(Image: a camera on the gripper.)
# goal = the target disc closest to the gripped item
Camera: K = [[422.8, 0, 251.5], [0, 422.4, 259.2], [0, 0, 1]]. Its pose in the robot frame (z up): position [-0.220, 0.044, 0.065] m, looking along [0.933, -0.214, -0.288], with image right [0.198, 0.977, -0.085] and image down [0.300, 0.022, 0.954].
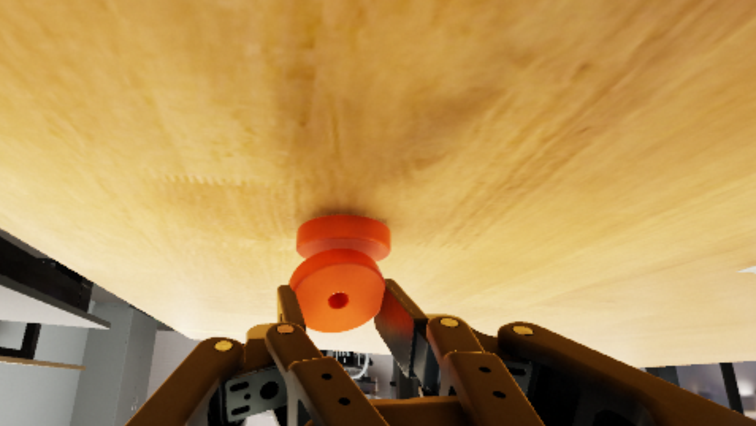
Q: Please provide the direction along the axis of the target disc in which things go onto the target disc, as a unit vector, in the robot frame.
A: [0.00, 0.00, -1.00]
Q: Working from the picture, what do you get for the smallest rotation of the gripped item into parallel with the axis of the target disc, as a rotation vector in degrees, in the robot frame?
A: [14, 34, 0]
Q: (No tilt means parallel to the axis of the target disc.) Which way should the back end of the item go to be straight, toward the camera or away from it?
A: Away from the camera, by 35°.
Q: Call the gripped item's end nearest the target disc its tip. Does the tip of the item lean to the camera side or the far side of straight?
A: It leans to the far side, by 35°.
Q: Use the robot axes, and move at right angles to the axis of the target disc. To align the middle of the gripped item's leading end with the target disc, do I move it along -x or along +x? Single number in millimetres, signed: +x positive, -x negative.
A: -2.1
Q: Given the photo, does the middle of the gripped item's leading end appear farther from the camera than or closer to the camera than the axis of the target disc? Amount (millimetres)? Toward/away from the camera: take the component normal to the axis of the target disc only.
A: farther, 2.2 mm
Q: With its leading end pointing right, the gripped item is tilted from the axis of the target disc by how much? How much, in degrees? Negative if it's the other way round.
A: -12
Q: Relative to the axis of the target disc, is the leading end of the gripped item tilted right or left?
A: left
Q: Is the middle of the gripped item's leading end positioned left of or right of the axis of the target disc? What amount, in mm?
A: left, 3.0 mm
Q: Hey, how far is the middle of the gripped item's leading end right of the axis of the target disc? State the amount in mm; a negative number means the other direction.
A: -3.0
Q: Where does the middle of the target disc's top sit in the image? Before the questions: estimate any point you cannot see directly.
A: (342, 253)
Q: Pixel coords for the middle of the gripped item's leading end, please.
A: (333, 284)
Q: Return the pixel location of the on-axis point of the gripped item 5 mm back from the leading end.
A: (336, 293)
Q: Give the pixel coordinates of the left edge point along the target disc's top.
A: (295, 252)
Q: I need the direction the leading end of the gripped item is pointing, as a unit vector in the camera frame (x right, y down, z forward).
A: [-0.04, -0.60, 0.80]
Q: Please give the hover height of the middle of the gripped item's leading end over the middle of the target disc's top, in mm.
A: 12.5 mm
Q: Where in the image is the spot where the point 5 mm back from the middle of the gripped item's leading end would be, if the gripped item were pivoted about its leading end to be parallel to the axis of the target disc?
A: (333, 296)
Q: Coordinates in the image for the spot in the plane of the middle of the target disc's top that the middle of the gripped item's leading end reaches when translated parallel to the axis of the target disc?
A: (334, 255)
